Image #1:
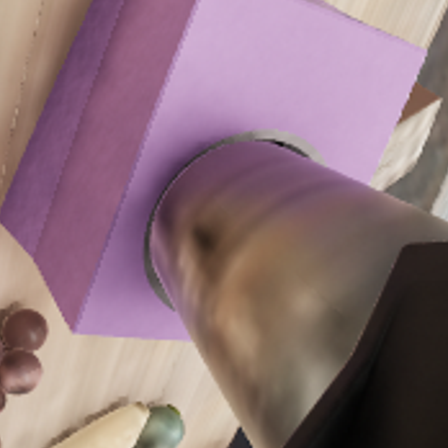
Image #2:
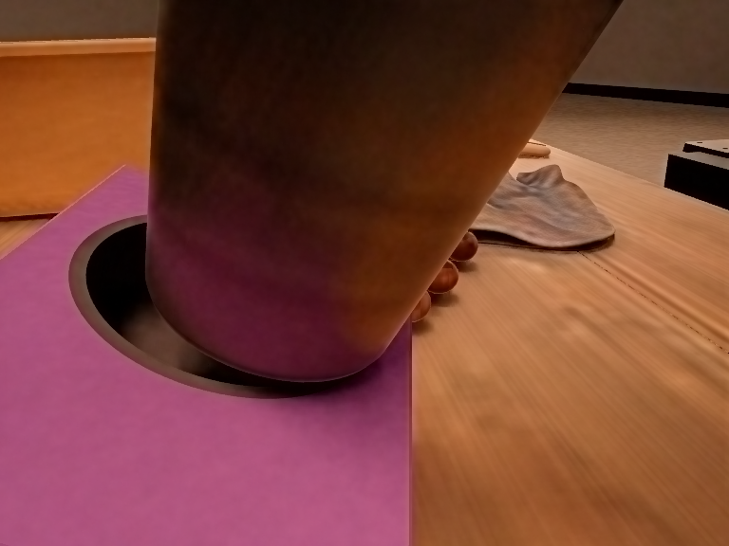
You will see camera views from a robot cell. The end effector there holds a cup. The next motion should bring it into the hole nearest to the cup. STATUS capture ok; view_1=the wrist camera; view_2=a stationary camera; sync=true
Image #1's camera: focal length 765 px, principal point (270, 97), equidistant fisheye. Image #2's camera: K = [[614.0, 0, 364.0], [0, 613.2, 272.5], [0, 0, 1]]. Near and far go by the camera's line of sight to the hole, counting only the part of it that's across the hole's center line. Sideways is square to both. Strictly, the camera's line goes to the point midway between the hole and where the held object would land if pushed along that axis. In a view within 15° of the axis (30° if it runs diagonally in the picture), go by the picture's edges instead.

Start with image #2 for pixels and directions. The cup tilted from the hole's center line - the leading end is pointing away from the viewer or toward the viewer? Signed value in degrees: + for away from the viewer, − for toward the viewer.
0.5
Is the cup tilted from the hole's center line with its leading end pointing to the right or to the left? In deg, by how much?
1.0° right
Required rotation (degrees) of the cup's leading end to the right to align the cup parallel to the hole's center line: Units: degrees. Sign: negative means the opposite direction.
-1.0
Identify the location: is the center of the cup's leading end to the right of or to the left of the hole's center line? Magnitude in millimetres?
8.4 mm right
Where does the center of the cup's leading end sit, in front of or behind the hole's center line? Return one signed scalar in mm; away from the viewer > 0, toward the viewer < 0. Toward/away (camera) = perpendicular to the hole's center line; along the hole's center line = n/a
-3.9
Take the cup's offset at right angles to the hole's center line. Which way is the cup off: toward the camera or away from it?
Toward the camera, 3.9 mm.
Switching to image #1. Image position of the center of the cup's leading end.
(229, 221)
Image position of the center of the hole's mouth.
(244, 230)
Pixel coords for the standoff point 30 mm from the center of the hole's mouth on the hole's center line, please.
(299, 283)
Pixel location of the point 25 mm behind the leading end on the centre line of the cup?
(277, 265)
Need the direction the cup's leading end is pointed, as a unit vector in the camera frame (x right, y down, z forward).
[-0.53, -0.34, 0.78]
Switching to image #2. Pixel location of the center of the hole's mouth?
(232, 291)
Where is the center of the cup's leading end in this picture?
(271, 301)
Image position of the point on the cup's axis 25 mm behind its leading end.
(307, 197)
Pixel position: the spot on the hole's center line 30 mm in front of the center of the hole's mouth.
(273, 165)
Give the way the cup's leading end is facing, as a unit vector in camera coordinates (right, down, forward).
[-0.34, 0.81, 0.47]
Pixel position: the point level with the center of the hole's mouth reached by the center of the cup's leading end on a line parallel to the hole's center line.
(267, 313)
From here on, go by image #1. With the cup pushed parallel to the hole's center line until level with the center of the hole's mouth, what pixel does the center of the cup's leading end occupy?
(224, 216)
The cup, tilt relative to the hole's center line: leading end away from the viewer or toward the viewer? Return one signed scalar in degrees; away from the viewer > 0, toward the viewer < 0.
-0.6
